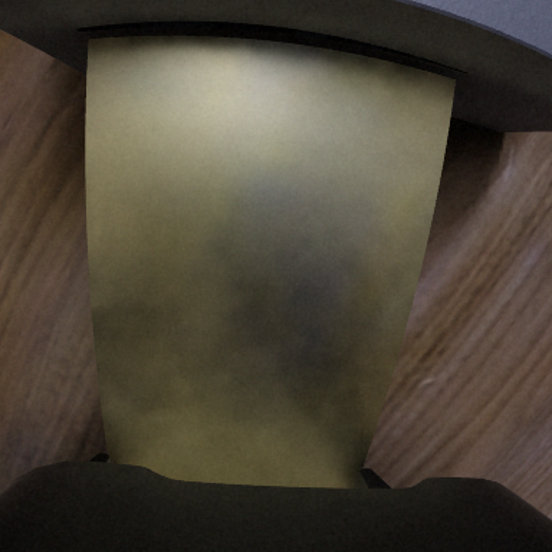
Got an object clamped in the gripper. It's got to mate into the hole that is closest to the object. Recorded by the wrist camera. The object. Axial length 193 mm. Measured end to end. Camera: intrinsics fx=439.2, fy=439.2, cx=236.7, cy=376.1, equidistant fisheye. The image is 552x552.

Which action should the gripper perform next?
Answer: Swing the object's back end 6° toward the viewer, pivoting on its leading end. Move the object 0.0031 m toward the viewer. Then push it straight in.
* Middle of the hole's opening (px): (280, 29)
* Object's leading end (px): (279, 41)
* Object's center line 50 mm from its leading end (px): (258, 259)
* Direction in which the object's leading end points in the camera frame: [0.08, -0.84, -0.54]
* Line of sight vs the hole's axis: 71°
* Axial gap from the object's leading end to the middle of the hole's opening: 0.0018 m
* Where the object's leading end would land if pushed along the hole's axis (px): (280, 34)
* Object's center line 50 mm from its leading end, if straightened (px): (258, 265)
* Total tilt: 6°
